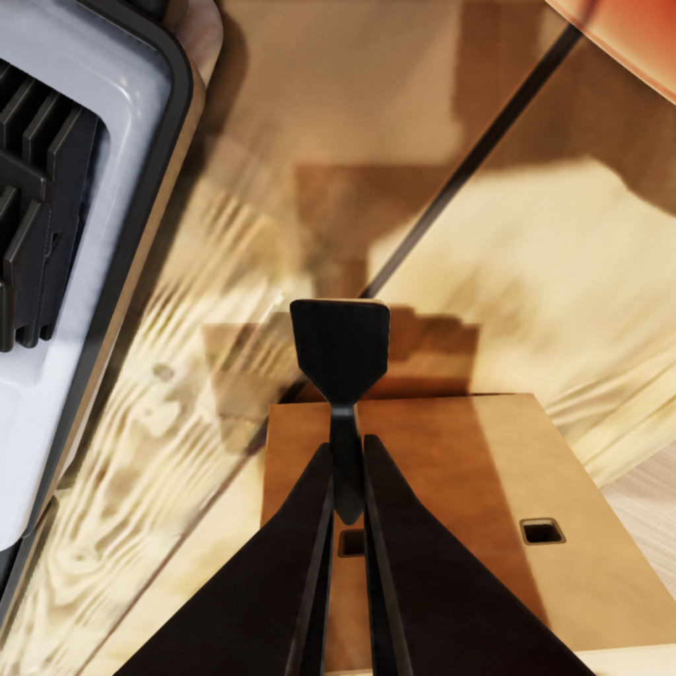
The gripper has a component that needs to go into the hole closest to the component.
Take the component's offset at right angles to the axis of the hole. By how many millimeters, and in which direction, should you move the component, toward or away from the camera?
4.3 mm away from the camera

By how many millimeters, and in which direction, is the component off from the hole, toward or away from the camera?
4.3 mm toward the camera

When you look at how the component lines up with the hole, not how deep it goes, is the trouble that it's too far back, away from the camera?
No

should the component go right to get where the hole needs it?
yes

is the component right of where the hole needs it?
no

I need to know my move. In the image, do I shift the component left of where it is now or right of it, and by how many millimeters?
Right of it, 2.6 mm

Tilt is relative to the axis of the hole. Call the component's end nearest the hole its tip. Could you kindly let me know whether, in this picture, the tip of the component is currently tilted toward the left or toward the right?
The tip is tilted toward the right.
